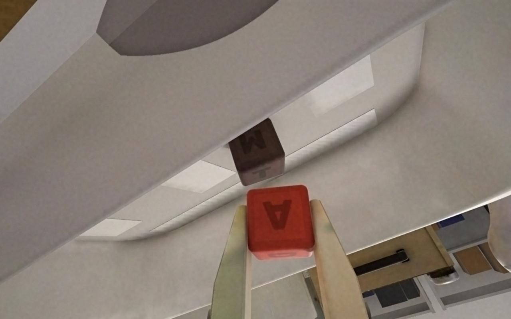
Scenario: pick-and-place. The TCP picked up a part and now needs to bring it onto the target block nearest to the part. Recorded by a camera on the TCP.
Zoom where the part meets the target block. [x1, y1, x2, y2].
[180, 90, 360, 270]
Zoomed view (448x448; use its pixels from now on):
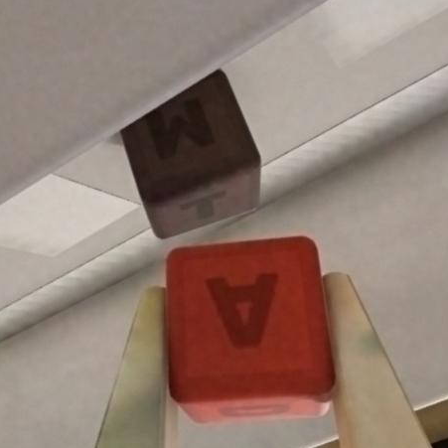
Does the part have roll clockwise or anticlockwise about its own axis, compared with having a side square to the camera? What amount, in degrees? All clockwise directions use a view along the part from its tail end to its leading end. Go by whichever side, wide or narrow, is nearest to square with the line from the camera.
2 degrees anticlockwise
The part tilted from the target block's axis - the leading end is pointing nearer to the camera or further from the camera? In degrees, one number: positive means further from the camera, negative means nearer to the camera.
+5
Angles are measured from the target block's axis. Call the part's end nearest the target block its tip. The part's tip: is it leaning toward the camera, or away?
away
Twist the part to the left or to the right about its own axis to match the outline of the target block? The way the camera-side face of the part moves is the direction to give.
right
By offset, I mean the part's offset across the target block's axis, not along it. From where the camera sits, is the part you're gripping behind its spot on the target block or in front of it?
In front
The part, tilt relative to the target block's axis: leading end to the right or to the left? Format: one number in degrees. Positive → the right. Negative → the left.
+15
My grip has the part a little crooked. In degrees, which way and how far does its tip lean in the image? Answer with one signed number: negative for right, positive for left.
-15°
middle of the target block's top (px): (207, 206)
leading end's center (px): (243, 263)
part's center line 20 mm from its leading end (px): (250, 345)
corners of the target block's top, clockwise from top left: (145, 202), (261, 164), (259, 210), (160, 243)
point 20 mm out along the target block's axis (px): (230, 270)
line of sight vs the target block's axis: 68 degrees
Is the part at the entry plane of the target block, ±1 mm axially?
no
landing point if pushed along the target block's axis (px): (211, 178)
